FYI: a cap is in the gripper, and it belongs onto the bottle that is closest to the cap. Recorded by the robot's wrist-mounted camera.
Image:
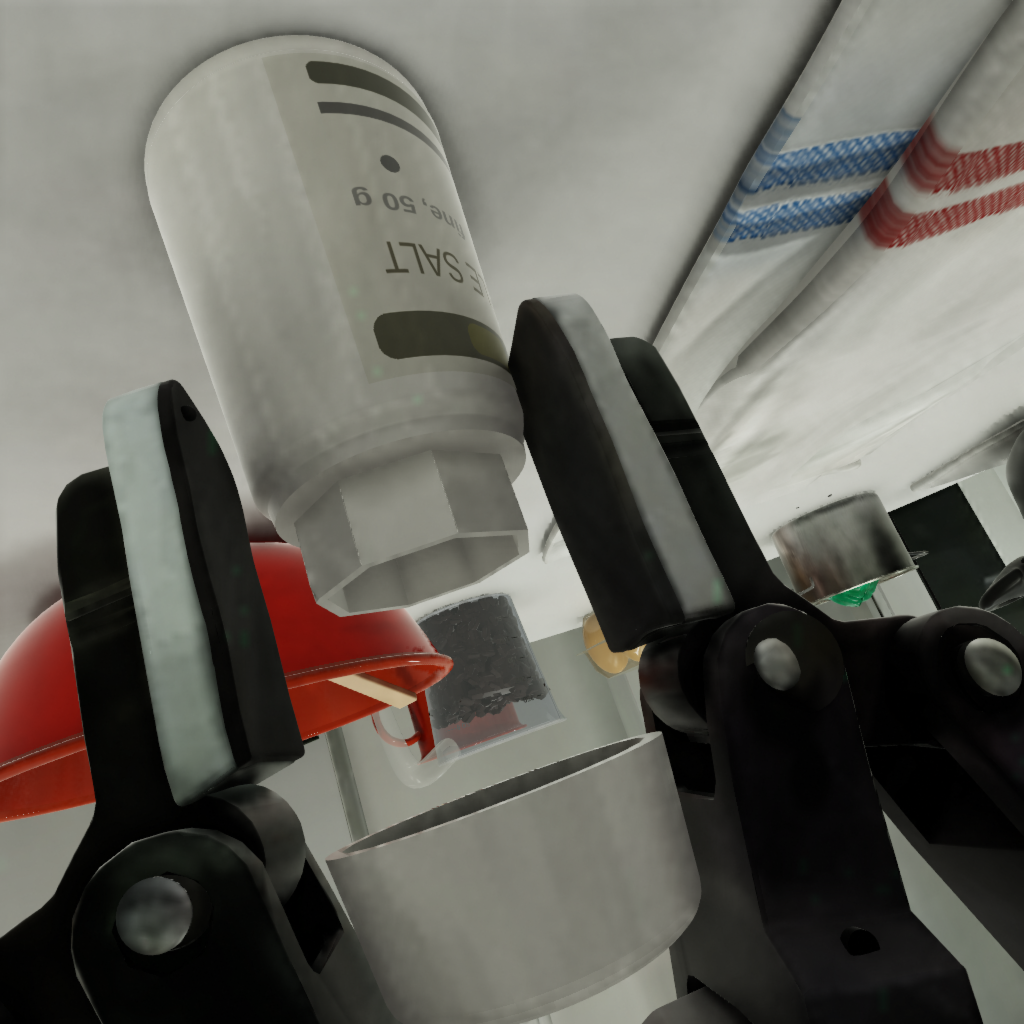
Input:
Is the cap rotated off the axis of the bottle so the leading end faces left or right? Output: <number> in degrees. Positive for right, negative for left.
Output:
0

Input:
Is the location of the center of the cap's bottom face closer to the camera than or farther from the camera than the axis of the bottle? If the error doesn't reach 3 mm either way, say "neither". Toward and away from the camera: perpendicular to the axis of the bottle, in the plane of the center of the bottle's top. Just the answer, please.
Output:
Closer

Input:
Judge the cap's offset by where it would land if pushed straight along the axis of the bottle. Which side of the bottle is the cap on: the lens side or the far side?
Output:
the lens side

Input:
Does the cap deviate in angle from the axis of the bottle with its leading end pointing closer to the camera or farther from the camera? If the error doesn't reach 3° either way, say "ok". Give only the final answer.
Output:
ok

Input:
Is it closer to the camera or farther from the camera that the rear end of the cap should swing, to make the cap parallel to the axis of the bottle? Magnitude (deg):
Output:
0°
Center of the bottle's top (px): (429, 575)
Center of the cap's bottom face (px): (497, 791)
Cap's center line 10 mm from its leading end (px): (533, 903)
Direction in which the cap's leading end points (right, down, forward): [-0.33, -0.90, 0.30]
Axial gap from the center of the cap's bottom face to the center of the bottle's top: 25.7 mm
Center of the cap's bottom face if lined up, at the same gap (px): (495, 785)
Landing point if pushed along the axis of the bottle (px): (420, 544)
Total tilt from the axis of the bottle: 0°
